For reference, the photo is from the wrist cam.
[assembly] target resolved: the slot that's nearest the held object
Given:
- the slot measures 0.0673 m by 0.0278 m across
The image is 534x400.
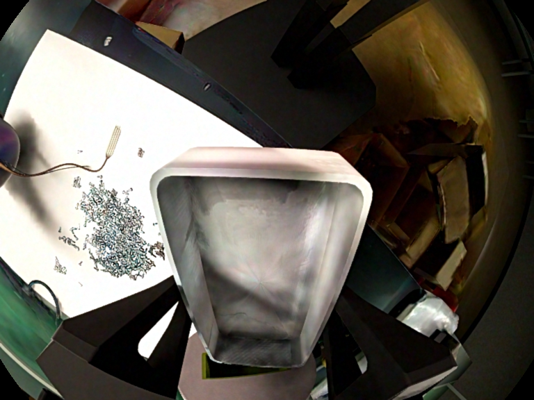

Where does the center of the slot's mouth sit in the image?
(244, 363)
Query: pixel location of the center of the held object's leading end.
(258, 351)
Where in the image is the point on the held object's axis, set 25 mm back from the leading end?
(258, 337)
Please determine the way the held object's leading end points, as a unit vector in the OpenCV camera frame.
[-0.03, 0.89, 0.45]
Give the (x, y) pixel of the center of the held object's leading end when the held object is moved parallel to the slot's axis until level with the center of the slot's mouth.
(258, 370)
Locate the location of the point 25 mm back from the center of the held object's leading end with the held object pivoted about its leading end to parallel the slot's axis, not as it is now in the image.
(258, 330)
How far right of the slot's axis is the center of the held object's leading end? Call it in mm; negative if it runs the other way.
11.1
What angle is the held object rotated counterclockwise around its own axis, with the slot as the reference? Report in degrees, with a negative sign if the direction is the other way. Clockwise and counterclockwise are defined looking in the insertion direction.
-14
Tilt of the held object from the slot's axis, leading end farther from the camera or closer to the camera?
Farther
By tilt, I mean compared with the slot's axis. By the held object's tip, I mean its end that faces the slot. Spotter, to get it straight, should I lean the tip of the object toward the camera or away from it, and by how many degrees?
Toward the camera, 15°
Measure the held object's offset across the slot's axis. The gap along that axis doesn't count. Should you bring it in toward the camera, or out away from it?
Out away from it
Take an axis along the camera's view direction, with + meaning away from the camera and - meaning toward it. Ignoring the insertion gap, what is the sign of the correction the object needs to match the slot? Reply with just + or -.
+
